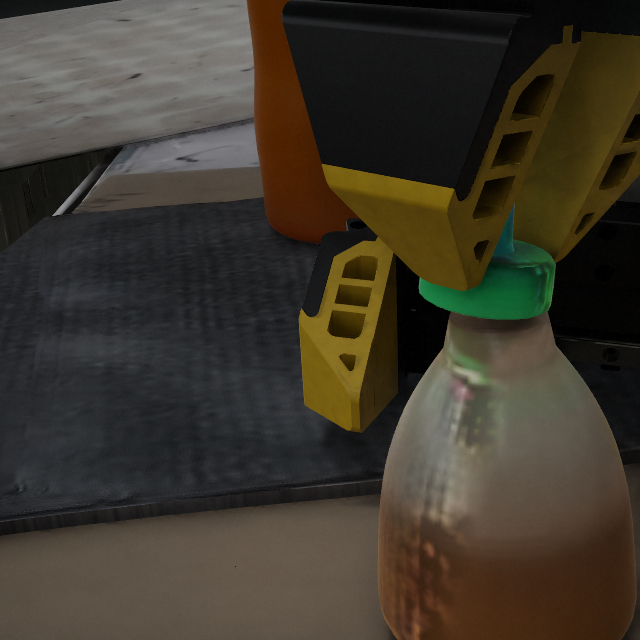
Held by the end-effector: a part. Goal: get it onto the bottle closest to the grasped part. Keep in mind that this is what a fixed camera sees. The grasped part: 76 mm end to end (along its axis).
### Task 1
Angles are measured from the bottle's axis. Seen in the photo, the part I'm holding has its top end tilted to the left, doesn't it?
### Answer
No

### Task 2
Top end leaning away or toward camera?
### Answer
away

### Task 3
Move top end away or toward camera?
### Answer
toward

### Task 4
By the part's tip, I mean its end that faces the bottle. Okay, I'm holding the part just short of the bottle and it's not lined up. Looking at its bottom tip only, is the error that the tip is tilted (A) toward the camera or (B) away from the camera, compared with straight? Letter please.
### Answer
A

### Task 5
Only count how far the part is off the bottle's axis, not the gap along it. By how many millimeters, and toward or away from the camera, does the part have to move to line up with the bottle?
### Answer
1.4 mm away from the camera.

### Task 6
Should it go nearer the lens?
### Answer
No

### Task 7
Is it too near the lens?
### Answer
Yes

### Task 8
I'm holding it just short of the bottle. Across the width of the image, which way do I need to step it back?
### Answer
To the right.
